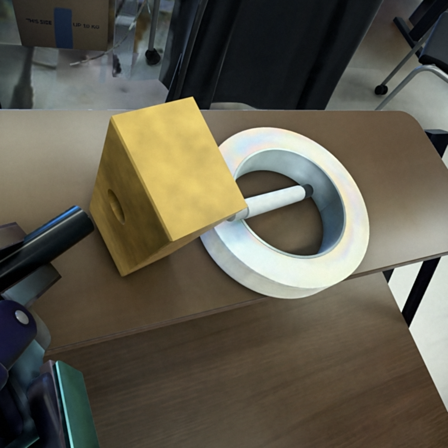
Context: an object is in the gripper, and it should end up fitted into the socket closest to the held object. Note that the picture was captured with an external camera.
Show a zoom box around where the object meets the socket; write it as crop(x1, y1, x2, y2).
crop(0, 120, 220, 340)
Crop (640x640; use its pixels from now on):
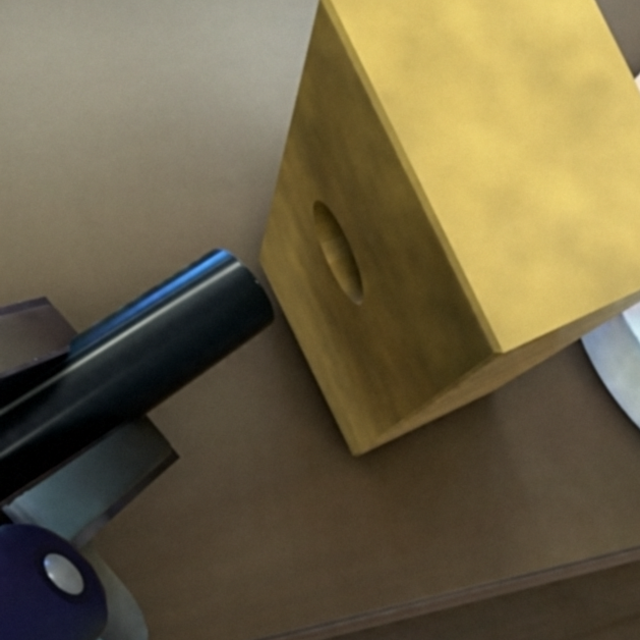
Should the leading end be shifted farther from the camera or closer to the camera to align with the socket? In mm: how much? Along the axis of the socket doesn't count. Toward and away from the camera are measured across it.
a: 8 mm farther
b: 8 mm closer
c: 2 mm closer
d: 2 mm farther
d
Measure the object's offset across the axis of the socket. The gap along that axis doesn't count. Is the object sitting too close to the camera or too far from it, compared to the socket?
Too close
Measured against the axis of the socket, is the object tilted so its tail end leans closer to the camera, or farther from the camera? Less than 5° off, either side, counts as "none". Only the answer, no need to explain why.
closer
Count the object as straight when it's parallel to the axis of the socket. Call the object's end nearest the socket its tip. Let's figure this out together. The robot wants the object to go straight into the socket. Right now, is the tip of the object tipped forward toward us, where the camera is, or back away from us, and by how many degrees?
Back away from us, 10 degrees.
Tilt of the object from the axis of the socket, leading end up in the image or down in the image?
up
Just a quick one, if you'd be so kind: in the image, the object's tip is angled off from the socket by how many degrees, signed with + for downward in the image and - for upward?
-13°
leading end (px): (244, 286)
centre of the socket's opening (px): (337, 252)
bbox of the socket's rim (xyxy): [313, 200, 363, 304]
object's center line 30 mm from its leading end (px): (20, 436)
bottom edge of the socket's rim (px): (359, 304)
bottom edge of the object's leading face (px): (272, 324)
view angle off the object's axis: 72°
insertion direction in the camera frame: [0.80, -0.38, 0.48]
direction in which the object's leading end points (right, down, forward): [0.60, -0.56, 0.57]
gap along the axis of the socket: 13 mm
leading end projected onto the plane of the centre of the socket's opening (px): (341, 250)
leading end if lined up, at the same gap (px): (241, 288)
